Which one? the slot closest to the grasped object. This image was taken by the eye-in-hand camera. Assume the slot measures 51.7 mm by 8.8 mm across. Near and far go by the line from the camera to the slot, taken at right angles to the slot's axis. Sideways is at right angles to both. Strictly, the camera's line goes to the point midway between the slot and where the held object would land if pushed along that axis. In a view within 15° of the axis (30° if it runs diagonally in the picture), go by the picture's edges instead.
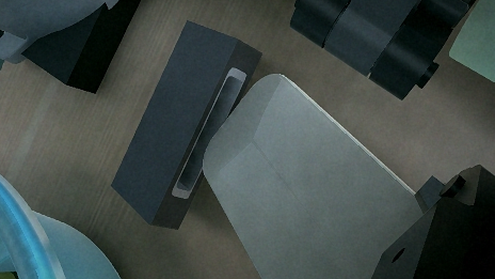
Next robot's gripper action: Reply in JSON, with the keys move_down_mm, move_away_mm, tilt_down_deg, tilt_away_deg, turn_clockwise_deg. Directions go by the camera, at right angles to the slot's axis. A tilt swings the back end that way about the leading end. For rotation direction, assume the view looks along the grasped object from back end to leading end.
{"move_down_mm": 12.4, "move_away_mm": -0.9, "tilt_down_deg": -14, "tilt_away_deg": 10, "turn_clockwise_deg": -5}
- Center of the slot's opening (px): (209, 134)
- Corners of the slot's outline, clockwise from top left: (228, 74), (243, 81), (190, 191), (174, 187)
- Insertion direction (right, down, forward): [-0.59, -0.36, 0.73]
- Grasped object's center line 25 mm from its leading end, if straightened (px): (277, 138)
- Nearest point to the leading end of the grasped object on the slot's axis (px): (219, 141)
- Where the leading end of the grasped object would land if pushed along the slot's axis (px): (225, 109)
